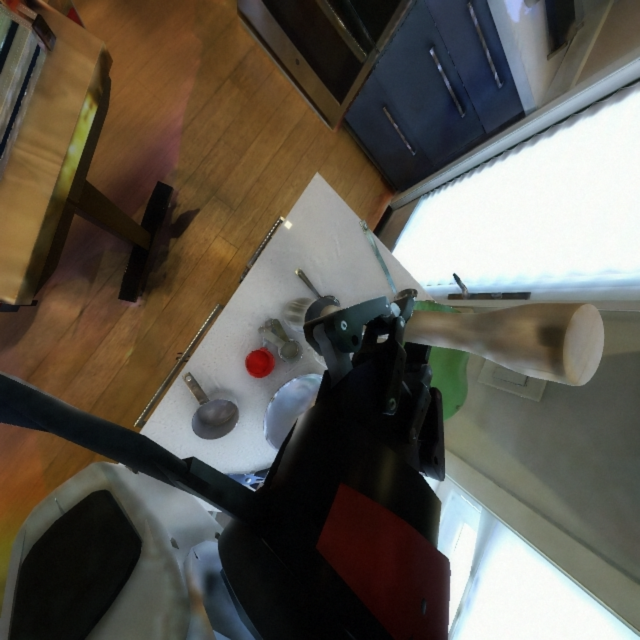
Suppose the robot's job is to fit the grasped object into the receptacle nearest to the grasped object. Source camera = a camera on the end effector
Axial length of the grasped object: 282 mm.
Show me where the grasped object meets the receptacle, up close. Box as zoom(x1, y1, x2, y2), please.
zoom(290, 270, 390, 370)
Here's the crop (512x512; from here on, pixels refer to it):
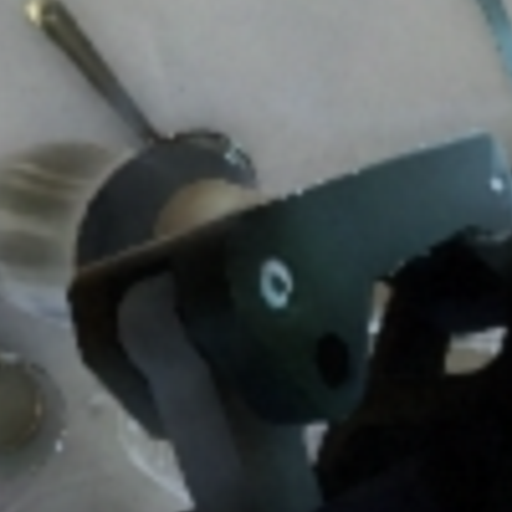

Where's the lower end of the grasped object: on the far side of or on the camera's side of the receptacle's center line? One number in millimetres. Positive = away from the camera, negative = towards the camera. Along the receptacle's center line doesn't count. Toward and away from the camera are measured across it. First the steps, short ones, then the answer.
Leading end at (208, 239), receptacle at (180, 256)
Gap along the axis ≈ 4.2 mm
Pushed straight in, it lands at (203, 238)
Its miss has a component of 18.6 px away from the camera
Scale that way ≈ 2.48 px/mm
Offset = 18.6 / 2.48 = 7.5 mm
So: +7.5

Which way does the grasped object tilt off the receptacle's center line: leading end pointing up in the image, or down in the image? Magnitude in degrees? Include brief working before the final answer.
Leading end at (208, 239)
10 mm back along its center line: (219, 241)
If it were straight, that would be at (222, 242)
The difference has a component of 0.5 px up in the image
At about 2.9 px/mm, that's 0.5 / 2.9 = 0.2 mm
Its rear end leans asin(0.2 / 10) = 1° that way, so its leading end points down in the image
So: Down, 1 degree

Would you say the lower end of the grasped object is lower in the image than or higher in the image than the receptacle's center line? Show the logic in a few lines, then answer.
Leading end at (208, 239), receptacle at (180, 256)
Gap along the axis ≈ 4.2 mm
Pushed straight in, it lands at (203, 238)
Its miss has a component of 21.6 px up in the image
Scale that way ≈ 2.8 px/mm
Offset = 21.6 / 2.8 = 7.7 mm
So: Higher
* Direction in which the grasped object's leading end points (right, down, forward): [-0.34, -0.06, 0.94]
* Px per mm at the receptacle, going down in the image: 2.8
